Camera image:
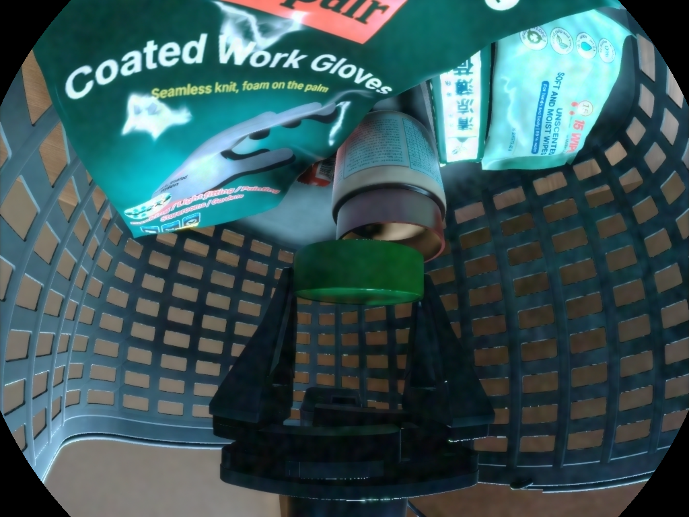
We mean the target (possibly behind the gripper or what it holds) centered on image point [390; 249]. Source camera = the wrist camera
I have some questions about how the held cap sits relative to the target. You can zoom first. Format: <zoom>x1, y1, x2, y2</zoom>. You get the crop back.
<zoom>160, 110, 490, 440</zoom>
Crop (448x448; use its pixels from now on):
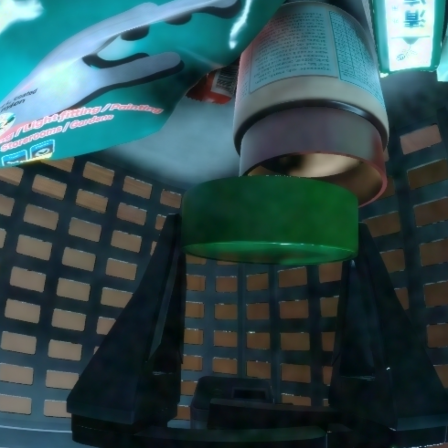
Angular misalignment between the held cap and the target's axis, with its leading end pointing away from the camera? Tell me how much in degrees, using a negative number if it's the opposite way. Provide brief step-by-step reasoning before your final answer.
If it were straight, the held cap would be seen about 68° from end-on
It's seen about 75° from end-on
Its rear end leans 75 - 68 = 7° away from the camera, so its leading end points towards the camera
So: -7
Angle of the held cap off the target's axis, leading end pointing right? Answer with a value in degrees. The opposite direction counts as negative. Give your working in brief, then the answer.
Leading end at [270, 204]
20 mm back along its center line: [268, 255]
If it were straight, that would be at [269, 254]
The difference has a component of 0.5 px left
At about 2.68 px/mm, that's 0.5 / 2.68 = 0.2 mm
Its rear end leans asin(0.2 / 20) = 1° that way, so its leading end points right
So: 1
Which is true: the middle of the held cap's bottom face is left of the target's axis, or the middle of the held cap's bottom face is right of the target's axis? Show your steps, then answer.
Leading end at [270, 204], target at [313, 189]
Gap along the axis ≈ 6.7 mm
Pushed straight on, it lands at [270, 188]
Its miss has a component of 42.2 px left
Scale that way ≈ 2.52 px/mm
Offset = 42.2 / 2.52 = 16.7 mm
So: Left
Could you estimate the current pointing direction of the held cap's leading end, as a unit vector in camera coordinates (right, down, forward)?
[0.04, -0.96, 0.27]
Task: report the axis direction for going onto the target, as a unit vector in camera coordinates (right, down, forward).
[0.05, -0.92, 0.39]
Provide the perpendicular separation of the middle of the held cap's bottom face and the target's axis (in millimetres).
16.7
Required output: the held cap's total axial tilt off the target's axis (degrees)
7
